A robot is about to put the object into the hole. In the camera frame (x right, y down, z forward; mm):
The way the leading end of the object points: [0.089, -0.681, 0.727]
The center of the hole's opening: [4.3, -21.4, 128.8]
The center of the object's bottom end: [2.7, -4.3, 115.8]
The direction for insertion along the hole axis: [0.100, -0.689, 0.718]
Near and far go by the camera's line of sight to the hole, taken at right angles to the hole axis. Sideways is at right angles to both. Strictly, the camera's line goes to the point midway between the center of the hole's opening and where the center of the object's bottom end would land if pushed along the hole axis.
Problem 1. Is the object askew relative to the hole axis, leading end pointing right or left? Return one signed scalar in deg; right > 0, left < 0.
-1
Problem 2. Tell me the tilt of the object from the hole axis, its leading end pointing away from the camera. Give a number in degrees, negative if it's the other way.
1
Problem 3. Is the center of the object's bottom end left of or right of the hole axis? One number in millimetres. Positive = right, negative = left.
1
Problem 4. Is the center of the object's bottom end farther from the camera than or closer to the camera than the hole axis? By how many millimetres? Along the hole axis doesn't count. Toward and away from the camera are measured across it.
farther, 3 mm
